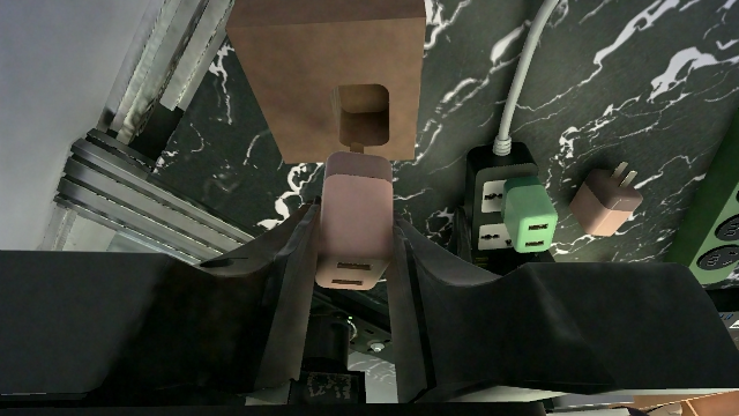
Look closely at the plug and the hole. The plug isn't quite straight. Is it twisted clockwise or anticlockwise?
clockwise
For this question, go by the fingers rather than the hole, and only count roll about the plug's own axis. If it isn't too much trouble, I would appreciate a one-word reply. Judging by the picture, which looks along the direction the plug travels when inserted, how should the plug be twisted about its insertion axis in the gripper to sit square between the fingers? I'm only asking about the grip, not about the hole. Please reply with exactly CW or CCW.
CCW
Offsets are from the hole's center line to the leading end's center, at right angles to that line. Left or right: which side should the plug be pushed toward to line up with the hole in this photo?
right
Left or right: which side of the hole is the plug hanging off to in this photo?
left
